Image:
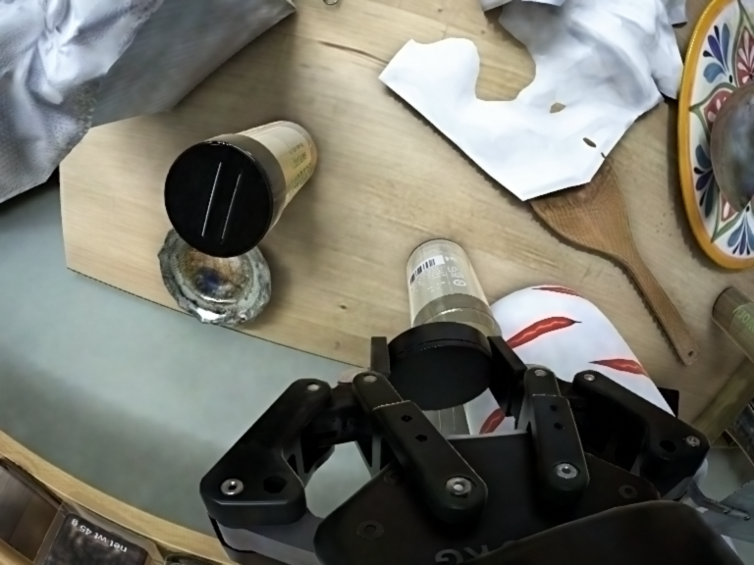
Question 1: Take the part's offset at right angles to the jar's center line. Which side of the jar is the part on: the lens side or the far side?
the lens side
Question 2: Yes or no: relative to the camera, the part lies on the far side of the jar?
No
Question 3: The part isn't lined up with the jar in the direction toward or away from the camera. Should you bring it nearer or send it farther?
Farther
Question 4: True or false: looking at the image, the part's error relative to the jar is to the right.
False
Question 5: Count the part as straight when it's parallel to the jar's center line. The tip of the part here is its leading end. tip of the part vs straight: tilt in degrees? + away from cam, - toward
-10°
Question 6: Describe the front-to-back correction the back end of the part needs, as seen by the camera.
Leaning toward the camera
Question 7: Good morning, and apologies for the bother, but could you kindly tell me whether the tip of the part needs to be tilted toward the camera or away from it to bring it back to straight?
Away
